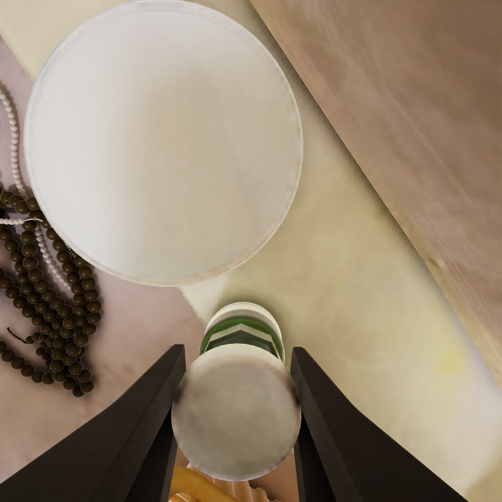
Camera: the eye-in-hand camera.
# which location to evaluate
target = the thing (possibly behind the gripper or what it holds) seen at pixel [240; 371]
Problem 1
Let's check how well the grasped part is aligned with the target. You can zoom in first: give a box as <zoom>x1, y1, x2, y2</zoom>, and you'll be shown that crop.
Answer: <zoom>130, 290, 320, 480</zoom>
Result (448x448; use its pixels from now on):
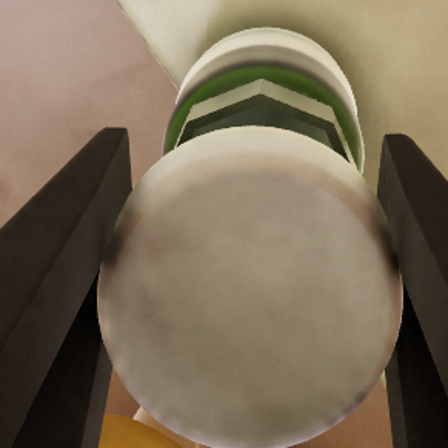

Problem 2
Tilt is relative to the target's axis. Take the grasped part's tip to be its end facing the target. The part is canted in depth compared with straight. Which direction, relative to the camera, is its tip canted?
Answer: Away from the camera

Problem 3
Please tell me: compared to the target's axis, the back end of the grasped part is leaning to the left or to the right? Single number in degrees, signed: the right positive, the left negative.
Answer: 1

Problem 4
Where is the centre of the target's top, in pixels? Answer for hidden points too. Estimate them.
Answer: (260, 192)

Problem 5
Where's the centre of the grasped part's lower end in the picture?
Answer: (252, 265)

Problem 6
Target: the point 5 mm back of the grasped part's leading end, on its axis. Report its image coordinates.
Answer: (251, 288)

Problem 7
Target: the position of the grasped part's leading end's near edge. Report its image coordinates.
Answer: (263, 125)

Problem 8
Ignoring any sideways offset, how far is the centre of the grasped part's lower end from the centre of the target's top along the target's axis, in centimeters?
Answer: 1.75 cm

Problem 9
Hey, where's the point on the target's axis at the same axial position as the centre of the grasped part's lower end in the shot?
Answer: (254, 263)

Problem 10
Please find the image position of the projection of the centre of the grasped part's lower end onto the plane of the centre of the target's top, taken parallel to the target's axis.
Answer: (258, 194)

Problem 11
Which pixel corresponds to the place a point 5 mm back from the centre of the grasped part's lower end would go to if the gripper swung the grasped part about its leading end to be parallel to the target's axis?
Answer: (250, 291)
